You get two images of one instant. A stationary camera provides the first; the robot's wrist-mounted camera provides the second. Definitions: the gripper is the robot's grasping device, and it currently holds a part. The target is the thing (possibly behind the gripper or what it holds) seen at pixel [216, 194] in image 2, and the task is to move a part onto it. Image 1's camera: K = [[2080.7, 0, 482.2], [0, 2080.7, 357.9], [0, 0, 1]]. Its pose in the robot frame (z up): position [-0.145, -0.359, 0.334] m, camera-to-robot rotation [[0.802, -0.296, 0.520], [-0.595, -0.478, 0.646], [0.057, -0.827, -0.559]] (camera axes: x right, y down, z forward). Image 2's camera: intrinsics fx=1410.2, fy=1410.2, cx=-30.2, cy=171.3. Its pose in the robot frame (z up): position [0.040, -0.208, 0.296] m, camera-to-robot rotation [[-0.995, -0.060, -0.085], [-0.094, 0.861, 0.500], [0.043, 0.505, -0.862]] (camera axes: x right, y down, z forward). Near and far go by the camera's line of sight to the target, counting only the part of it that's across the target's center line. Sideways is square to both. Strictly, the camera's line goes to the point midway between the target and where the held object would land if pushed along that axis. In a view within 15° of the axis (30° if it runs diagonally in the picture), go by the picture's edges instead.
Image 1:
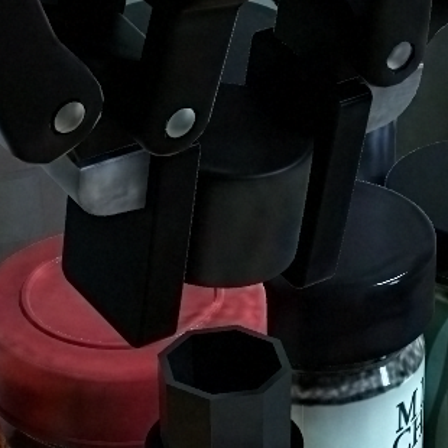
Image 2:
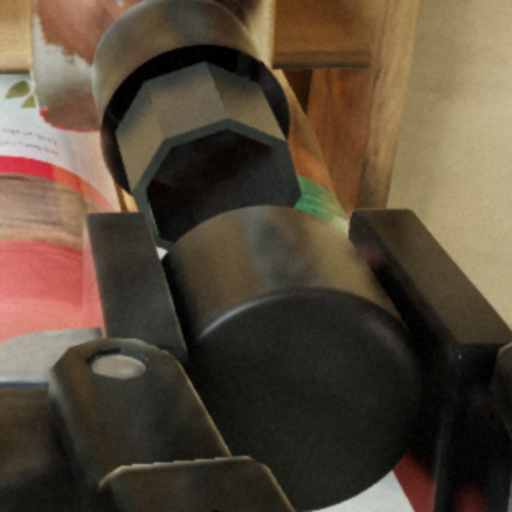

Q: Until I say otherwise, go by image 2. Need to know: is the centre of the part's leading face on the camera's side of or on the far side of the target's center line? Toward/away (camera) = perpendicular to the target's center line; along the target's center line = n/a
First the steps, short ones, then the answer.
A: Image 2: leading end at [257, 309], target at [216, 194]
Image 1: leading end at [213, 238], target at [224, 360]
Let g be the gap along the axis, d the offset away from image 2's camera, and s the offset to the right in image 2
s ≈ -0.2 mm
In image 2 it looks 13.8 mm out along the axis: 0.55 g + 0.83 d = 13.8
In image 1 it looks 19.0 mm out along the axis: 0.83 g + 0.3 d - 0.48 s = 19.0
Solving: g = 22.0 mm, d = 2.0 mm
Answer: far side
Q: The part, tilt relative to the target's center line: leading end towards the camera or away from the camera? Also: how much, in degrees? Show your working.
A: If it were straight, the part would be seen about 38° from end-on
It's seen about 32° from end-on
Its tail end leans 38 - 32 = 6° towards the camera, so its leading end points away from the camera
Answer: 6° away
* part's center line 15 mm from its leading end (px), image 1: [221, 156]
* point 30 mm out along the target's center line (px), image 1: [222, 197]
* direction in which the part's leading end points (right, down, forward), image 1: [-0.16, 0.78, 0.60]
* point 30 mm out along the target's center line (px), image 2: [270, 339]
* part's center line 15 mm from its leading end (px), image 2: [285, 381]
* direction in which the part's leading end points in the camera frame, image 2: [-0.01, -0.40, 0.92]
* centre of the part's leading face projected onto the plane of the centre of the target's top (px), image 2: [218, 206]
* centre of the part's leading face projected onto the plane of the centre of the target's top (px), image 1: [215, 356]
